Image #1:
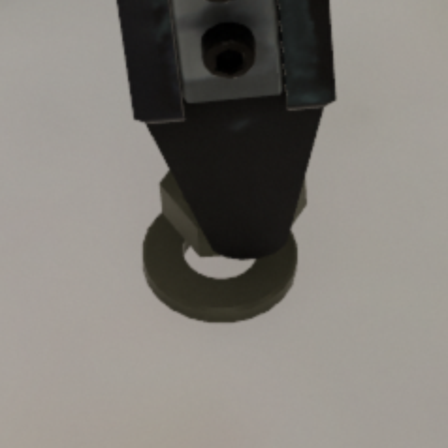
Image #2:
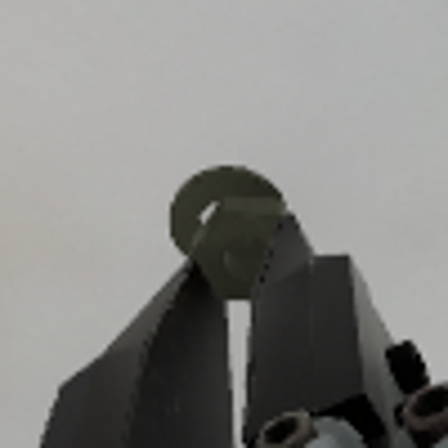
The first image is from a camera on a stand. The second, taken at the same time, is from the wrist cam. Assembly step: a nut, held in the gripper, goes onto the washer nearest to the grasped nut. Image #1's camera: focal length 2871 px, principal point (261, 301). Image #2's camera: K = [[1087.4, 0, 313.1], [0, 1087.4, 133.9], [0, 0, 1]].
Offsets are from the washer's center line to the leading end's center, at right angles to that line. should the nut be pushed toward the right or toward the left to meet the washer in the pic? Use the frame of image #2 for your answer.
toward the left

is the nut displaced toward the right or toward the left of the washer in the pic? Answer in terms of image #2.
toward the right

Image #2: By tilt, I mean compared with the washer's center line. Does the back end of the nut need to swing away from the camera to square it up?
Yes

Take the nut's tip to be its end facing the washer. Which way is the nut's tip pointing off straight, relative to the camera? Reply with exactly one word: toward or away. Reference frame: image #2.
away

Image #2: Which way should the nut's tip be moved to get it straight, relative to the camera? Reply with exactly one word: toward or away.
toward
